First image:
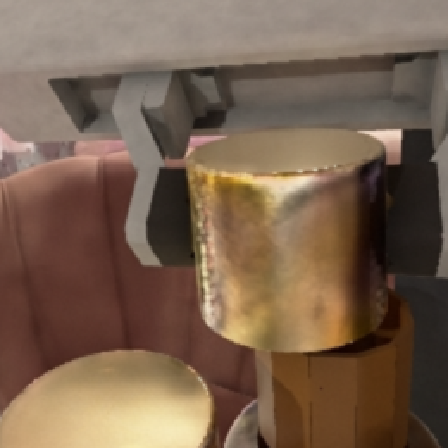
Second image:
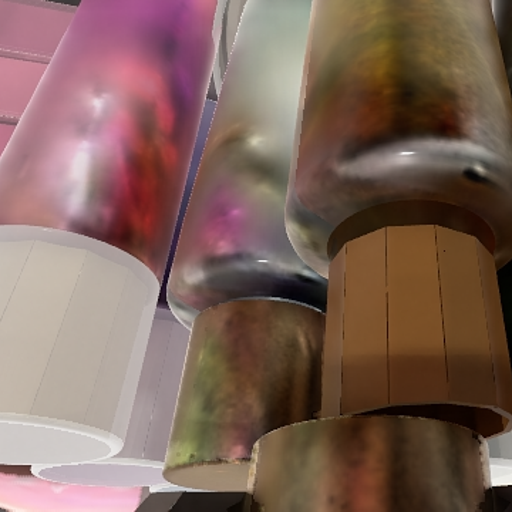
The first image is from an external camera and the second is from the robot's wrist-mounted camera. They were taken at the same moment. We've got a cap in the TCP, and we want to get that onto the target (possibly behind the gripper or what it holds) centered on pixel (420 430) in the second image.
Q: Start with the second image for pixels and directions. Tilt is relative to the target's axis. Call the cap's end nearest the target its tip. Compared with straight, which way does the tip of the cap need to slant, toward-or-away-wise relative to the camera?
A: Toward the camera

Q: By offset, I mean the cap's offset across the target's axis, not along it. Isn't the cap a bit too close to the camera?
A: No

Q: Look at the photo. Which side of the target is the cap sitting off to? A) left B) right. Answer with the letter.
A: A

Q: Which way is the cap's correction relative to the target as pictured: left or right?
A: Right
